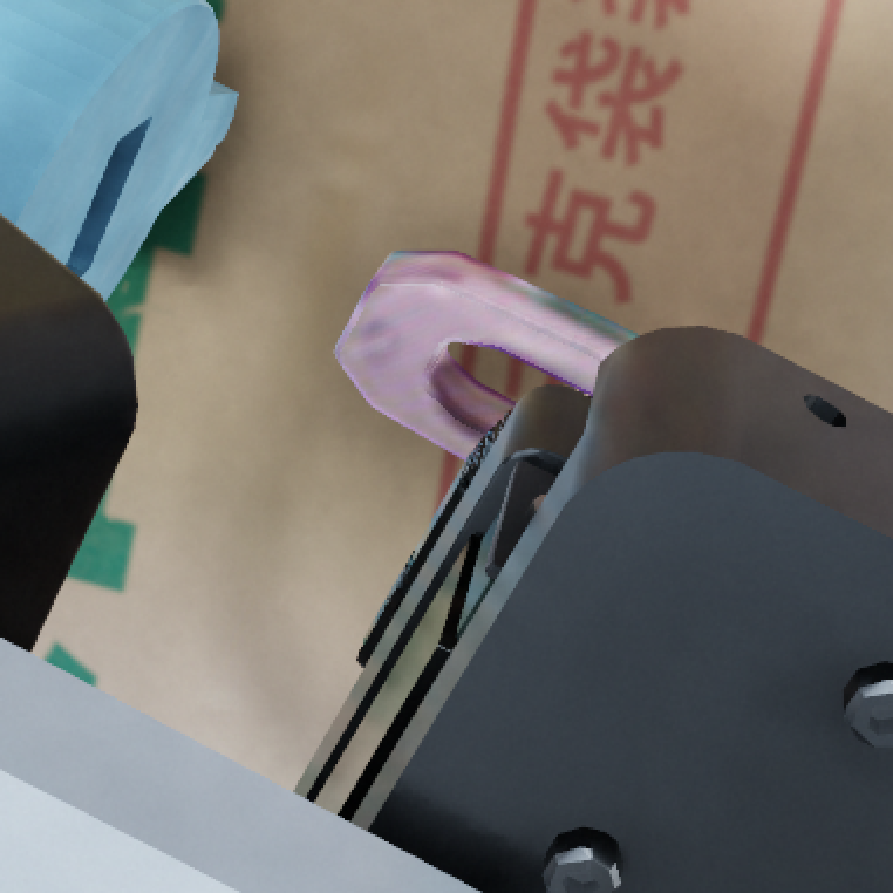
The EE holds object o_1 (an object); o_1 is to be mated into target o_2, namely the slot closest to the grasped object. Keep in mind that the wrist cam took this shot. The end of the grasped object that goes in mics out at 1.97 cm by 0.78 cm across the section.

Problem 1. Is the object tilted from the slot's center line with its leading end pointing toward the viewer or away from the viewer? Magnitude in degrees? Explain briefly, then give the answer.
If it were straight, the object would be seen about 85° from end-on
It's seen about 87° from end-on
Its tail end leans 87 - 85 = 2° away from the viewer, so its leading end points toward the viewer
Final answer: toward, 2°

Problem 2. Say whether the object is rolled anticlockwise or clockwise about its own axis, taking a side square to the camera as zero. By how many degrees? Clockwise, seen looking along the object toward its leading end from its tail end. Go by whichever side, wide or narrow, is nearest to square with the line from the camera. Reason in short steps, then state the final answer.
Across its leading end, its midline runs from [337, 347] to [385, 254]
Square to the camera, that would run from [332, 352] to [389, 250]
So it's rolled about 26° anticlockwise
Final answer: anticlockwise, 26°

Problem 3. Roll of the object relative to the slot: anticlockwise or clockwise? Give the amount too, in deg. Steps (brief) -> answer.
Across its leading end, its midline runs from [337, 347] to [385, 254]
Matched to the slot, that would run from [337, 347] to [386, 253]
So it's rolled about 1° anticlockwise
Final answer: anticlockwise, 1°

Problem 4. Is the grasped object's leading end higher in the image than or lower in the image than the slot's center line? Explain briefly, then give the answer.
Leading end at [361, 301], slot at [102, 208]
Gap along the axis ≈ 28.0 mm
Pushed straight in, it lands at [116, 179]
Its miss has a component of 31.8 px toward the top of the picture
Scale that way ≈ 9.66 px/mm
Offset = 31.8 / 9.66 = 3.3 mm
Final answer: higher
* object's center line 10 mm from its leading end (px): [445, 345]
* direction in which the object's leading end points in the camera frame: [-0.87, -0.47, -0.15]
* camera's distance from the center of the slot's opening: 18.4 cm
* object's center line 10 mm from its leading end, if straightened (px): [446, 343]
